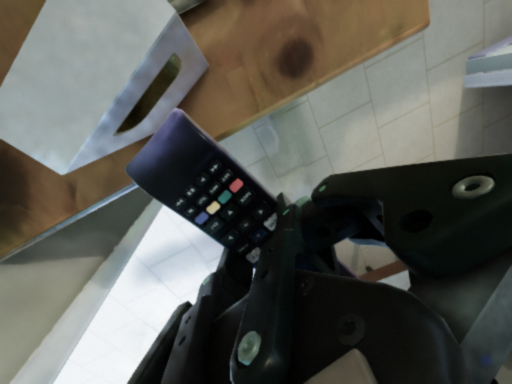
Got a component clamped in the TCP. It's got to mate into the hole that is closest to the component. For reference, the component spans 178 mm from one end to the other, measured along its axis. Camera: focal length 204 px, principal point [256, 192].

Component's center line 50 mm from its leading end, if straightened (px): [224, 194]
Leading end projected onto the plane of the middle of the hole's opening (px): [130, 120]
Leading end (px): [151, 136]
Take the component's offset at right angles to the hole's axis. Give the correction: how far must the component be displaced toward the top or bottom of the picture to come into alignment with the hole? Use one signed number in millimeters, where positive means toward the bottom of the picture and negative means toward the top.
-15.5 mm
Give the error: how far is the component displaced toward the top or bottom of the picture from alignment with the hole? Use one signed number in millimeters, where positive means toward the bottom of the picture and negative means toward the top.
+15.5 mm
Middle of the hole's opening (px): [151, 97]
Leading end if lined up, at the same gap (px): [171, 114]
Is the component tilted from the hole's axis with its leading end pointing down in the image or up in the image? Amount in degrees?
Up, 2°
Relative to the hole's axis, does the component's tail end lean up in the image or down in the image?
Down
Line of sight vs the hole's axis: 77°
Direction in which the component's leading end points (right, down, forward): [-0.68, -0.63, -0.38]
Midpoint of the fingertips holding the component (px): [263, 227]
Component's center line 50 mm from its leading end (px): [222, 196]
